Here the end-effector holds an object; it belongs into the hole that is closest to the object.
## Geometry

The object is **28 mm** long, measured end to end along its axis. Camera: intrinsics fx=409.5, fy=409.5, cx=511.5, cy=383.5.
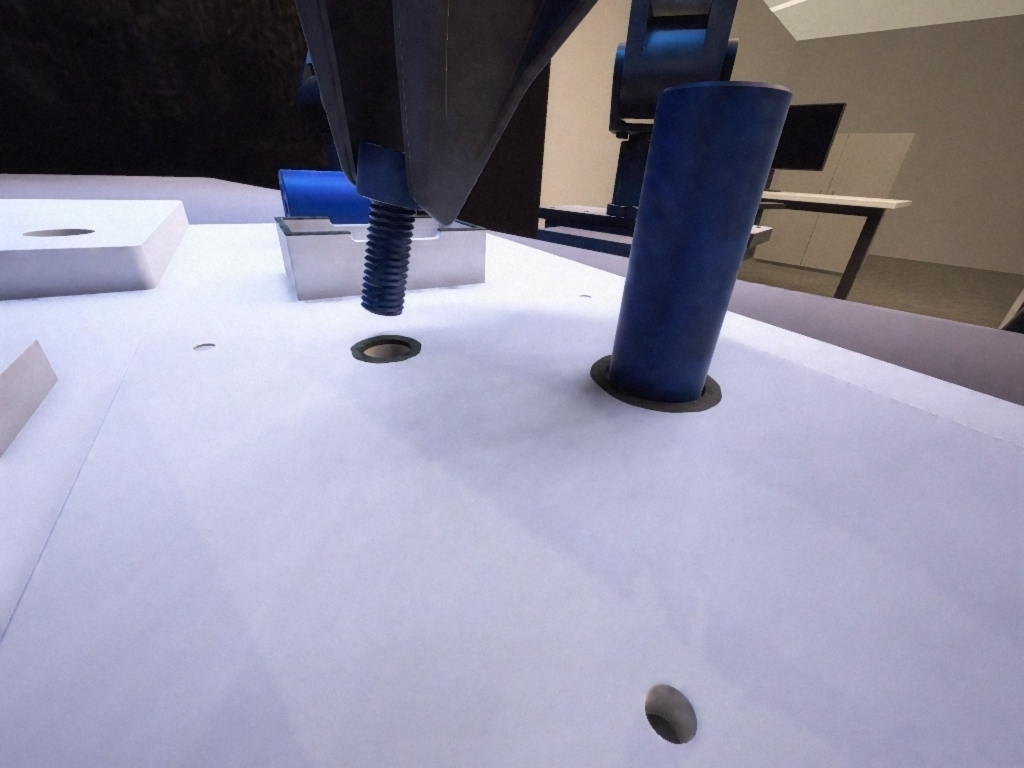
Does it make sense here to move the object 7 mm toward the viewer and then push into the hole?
Not yet. Swing the object's tail end 11° to the left, pivoting on its bottom. Then make that move, and push it straight in.
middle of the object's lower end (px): (382, 309)
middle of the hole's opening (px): (386, 347)
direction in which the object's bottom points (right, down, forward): [-0.24, 0.87, 0.43]
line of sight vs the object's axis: 71°
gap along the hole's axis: 5 mm
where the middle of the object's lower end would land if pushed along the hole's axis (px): (384, 335)
